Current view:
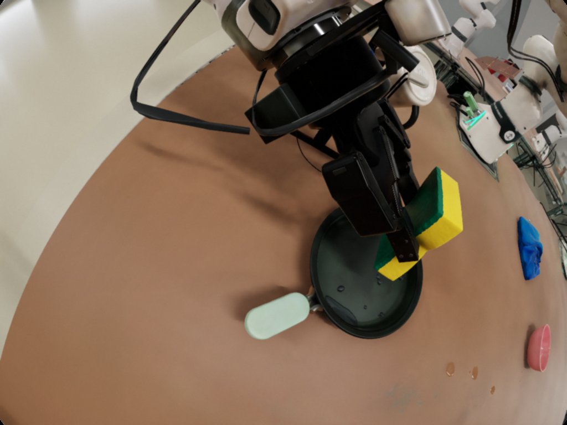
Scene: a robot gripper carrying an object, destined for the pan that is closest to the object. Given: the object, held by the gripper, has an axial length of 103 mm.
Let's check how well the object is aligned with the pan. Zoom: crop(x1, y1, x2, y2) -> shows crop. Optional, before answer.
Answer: crop(300, 160, 540, 400)
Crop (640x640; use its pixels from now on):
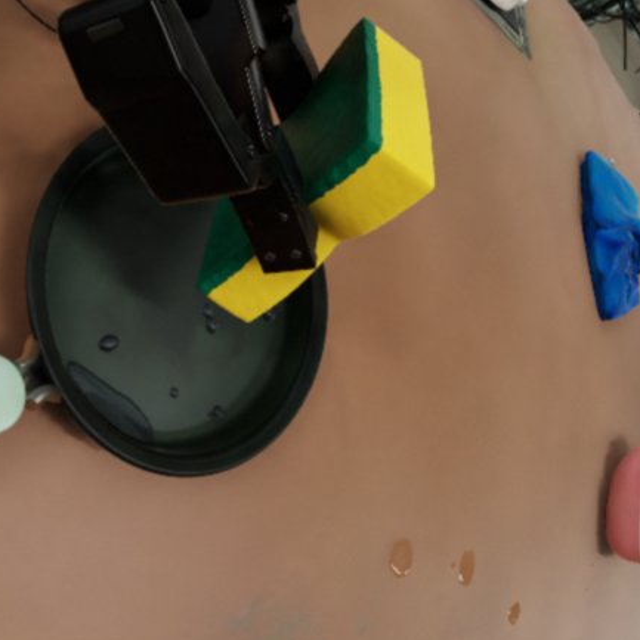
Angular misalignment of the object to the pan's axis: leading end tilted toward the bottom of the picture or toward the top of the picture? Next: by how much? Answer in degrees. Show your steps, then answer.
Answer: Leading end at [237, 237]
50 mm back along its center line: [309, 174]
If it were straight, that would be at [320, 204]
The difference has a component of 32.6 px toward the top of the picture
At about 2.68 px/mm, that's 32.6 / 2.68 = 12.2 mm
Its back end leans asin(12.2 / 50) = 14° that way, so its leading end points toward the bottom of the picture
Answer: 14 degrees down
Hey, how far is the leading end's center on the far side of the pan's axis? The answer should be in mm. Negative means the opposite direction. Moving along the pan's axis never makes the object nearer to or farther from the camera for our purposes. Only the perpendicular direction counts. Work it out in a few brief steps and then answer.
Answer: Leading end at [237, 237], pan at [202, 287]
Gap along the axis ≈ 18.7 mm
Pushed straight in, it lands at [211, 247]
Its miss has a component of 20.4 px further from the camera
Scale that way ≈ 1.74 px/mm
Offset = 20.4 / 1.74 = 11.7 mm
Answer: 11.7
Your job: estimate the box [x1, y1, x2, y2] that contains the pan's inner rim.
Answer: [41, 123, 320, 463]
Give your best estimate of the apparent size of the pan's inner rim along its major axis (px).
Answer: 342
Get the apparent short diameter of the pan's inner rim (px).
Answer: 276
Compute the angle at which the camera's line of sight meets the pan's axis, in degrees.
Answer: 38
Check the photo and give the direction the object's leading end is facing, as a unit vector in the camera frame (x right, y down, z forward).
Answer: [-0.24, 0.58, 0.78]
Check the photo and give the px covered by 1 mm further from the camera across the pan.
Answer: 1.8
